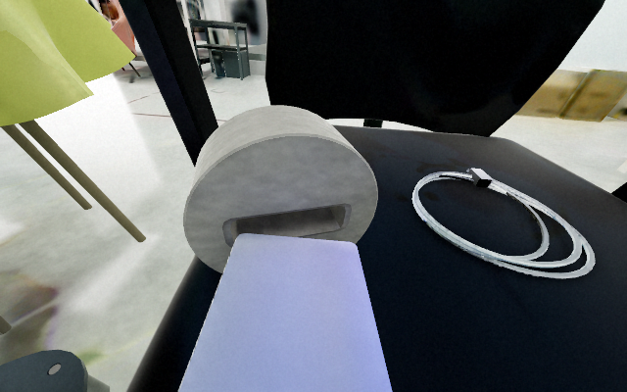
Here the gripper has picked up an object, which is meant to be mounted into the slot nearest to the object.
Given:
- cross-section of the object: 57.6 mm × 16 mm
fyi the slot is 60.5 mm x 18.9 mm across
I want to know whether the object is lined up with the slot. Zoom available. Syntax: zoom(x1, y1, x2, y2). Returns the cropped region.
zoom(200, 152, 440, 392)
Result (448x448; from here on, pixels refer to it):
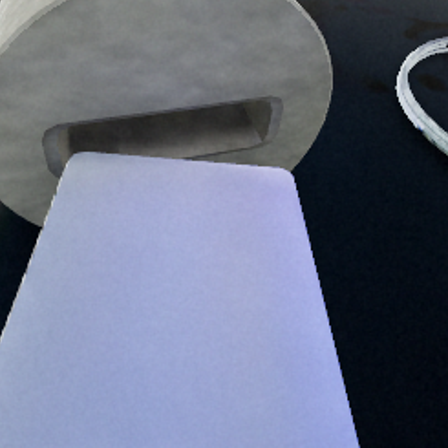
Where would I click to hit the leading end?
(182, 175)
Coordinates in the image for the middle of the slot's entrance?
(171, 137)
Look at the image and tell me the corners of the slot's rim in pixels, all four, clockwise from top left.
(53, 128), (274, 98), (265, 144), (64, 177)
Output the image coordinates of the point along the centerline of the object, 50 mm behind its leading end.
(169, 408)
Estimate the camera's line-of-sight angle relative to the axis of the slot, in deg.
46 degrees
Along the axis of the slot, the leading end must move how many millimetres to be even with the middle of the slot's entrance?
13 mm
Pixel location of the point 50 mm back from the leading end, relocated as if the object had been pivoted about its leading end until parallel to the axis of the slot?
(247, 400)
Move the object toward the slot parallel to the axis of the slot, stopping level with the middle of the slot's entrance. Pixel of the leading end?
(172, 141)
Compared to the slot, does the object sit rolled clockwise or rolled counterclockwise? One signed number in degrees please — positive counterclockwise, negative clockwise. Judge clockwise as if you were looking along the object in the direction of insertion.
-4
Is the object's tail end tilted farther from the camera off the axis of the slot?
no
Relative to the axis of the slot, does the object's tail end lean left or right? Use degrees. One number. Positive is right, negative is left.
-14
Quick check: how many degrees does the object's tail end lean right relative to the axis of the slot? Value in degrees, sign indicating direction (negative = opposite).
-14
